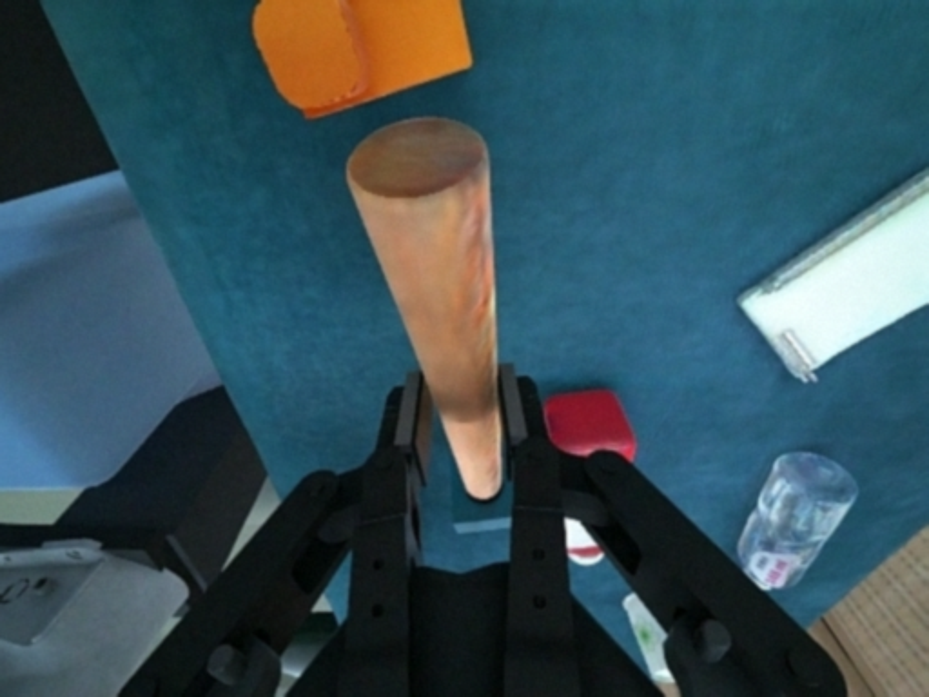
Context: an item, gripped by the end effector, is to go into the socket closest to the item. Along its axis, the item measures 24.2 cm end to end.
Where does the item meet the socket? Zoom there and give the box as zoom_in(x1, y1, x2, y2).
zoom_in(380, 400, 570, 590)
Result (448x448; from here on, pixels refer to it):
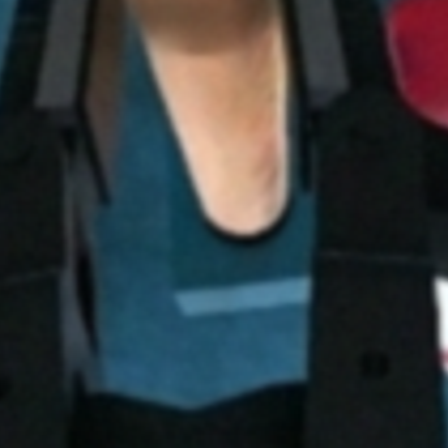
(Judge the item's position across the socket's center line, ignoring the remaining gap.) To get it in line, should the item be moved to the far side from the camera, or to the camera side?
To the far side from the camera, 3 mm.
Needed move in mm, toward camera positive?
-3 mm
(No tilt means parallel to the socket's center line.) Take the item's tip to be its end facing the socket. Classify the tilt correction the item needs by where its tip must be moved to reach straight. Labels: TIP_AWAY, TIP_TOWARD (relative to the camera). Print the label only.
TIP_TOWARD
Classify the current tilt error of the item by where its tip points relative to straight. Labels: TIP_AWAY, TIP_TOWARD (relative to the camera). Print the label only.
TIP_AWAY
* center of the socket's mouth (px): [245, 198]
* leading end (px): [243, 188]
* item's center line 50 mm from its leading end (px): [233, 140]
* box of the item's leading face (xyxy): [200, 146, 287, 234]
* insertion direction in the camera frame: [0.12, 0.63, 0.77]
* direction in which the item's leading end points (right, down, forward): [0.09, 0.52, 0.85]
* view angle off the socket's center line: 21 degrees
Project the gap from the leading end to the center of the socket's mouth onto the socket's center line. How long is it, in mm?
Unclear at this size: roughly 0 to 32 mm. A closer look would settle it.
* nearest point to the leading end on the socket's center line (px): [240, 178]
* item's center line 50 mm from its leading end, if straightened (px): [226, 115]
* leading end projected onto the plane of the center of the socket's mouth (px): [247, 207]
